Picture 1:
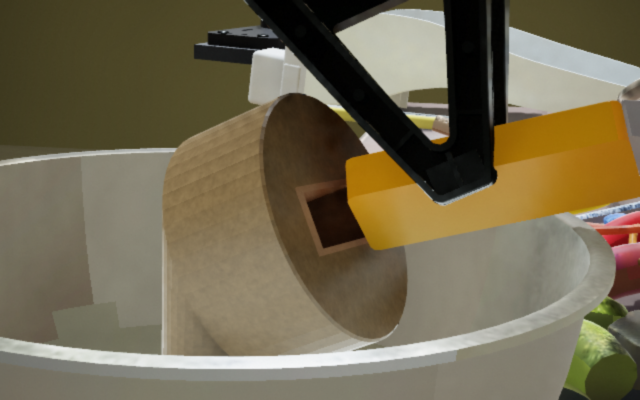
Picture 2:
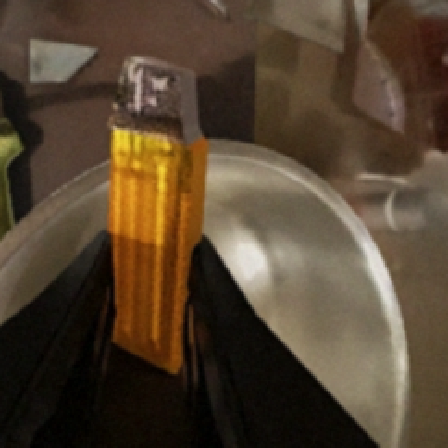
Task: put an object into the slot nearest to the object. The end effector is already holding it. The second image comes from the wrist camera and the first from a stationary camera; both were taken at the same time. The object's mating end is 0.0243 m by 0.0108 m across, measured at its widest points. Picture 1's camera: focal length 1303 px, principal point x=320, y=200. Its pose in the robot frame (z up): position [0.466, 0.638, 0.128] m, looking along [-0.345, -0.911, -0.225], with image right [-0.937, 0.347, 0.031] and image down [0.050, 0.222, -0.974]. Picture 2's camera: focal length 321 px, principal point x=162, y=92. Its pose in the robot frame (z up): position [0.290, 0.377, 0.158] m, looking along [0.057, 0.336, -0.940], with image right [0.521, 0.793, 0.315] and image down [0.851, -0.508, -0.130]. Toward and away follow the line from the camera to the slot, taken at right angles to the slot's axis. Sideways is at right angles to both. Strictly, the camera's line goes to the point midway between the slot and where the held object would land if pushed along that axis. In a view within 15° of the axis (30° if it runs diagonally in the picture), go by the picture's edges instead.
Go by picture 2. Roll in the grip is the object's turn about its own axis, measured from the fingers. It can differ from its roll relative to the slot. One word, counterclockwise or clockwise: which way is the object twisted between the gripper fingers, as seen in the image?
clockwise
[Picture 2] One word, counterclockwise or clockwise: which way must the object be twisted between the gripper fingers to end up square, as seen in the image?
counterclockwise
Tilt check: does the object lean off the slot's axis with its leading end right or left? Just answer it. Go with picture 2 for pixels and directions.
right
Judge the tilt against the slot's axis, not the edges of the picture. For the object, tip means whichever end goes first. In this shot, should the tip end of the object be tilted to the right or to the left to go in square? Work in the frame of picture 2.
It should be tilted to the left.
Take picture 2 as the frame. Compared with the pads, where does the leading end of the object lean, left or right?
left
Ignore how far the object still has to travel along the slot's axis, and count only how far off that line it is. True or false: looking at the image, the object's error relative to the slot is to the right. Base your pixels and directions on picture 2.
False
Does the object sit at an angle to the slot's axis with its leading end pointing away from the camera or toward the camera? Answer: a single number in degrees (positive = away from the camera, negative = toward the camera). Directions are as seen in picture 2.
-1
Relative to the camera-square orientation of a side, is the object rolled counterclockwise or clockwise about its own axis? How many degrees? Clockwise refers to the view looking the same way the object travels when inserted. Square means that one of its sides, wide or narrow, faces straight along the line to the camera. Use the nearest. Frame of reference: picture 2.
clockwise, 25 deg
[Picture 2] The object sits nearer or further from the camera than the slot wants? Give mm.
Nearer, 1.7 mm.
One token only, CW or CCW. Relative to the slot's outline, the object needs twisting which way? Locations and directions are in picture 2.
CCW
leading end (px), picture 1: x=356, y=207
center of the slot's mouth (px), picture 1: x=339, y=214
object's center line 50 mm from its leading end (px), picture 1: x=571, y=157
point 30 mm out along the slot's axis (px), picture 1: x=454, y=169
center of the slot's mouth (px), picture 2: x=154, y=350
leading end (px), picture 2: x=146, y=342
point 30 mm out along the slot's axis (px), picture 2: x=188, y=272
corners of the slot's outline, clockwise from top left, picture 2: x=111, y=322, x=192, y=334, x=200, y=381, x=109, y=369
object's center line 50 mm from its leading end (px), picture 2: x=161, y=181
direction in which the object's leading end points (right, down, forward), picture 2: [-0.09, 0.98, 0.16]
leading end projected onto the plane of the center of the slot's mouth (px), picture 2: x=143, y=349
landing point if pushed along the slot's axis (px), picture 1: x=346, y=212
